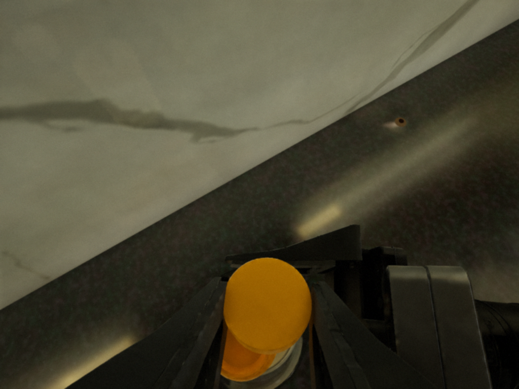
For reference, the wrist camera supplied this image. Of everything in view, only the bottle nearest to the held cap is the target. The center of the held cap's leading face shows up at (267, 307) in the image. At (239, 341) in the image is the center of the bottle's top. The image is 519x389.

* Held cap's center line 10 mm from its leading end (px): (266, 301)
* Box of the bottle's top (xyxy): [207, 307, 271, 379]
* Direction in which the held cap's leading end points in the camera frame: [0.03, 0.54, 0.84]

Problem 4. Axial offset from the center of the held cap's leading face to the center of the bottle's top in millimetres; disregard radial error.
Hard to tell from nearly end-on: roughly 7 to 21 mm. A side view would settle it.
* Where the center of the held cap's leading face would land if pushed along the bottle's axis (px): (266, 307)
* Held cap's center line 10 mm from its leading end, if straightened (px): (267, 307)
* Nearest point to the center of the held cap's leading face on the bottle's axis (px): (236, 346)

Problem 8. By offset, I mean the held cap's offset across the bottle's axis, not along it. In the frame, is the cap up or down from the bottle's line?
It's up from the line in the frame.

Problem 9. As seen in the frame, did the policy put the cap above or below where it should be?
Above

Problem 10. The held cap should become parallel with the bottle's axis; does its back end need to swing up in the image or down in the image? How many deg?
10 degrees down

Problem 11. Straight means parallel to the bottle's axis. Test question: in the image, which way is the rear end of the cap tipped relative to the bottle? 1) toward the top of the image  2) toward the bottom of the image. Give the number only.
1
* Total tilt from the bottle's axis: 10 degrees
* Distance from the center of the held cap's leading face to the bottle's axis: 16.0 mm
